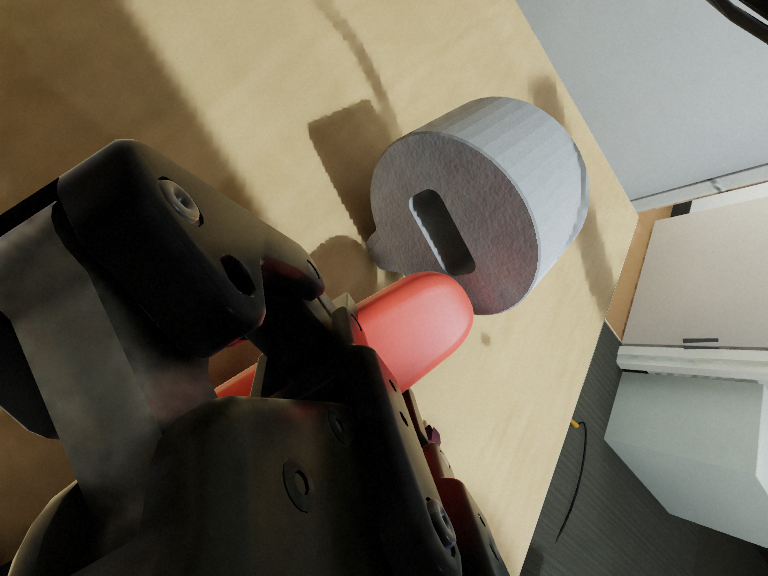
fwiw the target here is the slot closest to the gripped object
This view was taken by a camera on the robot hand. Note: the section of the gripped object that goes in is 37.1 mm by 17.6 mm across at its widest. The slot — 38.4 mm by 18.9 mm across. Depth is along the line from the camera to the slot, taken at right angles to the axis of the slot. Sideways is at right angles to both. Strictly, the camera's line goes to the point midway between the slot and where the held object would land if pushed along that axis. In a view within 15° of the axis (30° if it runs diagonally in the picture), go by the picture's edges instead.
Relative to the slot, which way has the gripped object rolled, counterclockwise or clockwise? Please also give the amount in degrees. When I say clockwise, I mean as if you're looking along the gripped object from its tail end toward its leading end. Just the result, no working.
counterclockwise, 1°

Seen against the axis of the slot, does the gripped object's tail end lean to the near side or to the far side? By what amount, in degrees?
far side, 23°

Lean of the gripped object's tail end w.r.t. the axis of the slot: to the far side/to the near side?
far side

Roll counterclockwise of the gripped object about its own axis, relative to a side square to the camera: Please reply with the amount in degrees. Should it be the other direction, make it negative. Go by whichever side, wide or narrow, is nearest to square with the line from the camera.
-20
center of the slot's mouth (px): [441, 235]
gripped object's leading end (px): [460, 292]
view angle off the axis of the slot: 48°
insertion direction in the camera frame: [0.67, -0.55, 0.50]
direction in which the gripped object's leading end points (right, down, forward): [0.83, -0.55, 0.11]
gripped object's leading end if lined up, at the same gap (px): [430, 244]
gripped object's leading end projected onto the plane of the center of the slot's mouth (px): [470, 282]
